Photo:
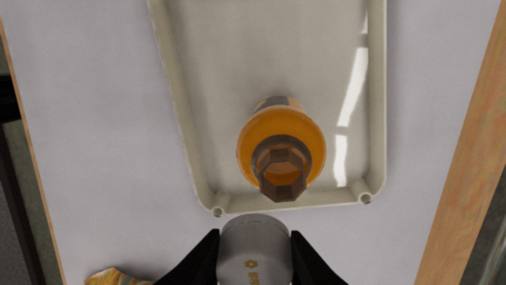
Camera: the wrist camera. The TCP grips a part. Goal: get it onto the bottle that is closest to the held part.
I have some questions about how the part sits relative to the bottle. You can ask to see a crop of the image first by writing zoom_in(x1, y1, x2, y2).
zoom_in(160, 95, 350, 285)
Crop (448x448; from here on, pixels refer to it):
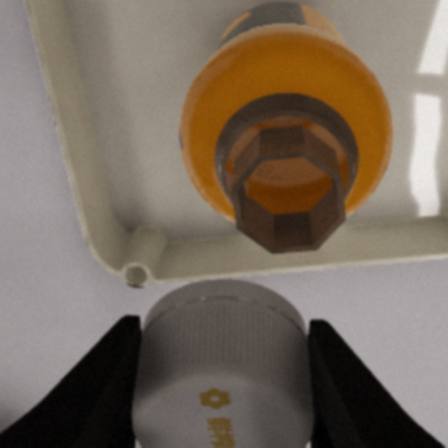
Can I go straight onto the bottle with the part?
Not yet. Swing the part's back end 3 deg left and 13 deg closer to the camera, pivoting on its leading end. Shift the part 11.9 mm right and 16.3 mm closer to the camera. Then guide it straight on.
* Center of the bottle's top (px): (288, 204)
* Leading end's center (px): (224, 336)
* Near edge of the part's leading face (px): (225, 277)
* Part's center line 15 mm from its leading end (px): (222, 410)
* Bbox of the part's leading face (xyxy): [142, 277, 307, 387]
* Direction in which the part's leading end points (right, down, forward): [0.03, -0.52, 0.86]
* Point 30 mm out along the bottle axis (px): (293, 284)
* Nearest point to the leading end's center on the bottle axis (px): (291, 265)
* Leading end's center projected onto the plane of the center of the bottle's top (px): (232, 266)
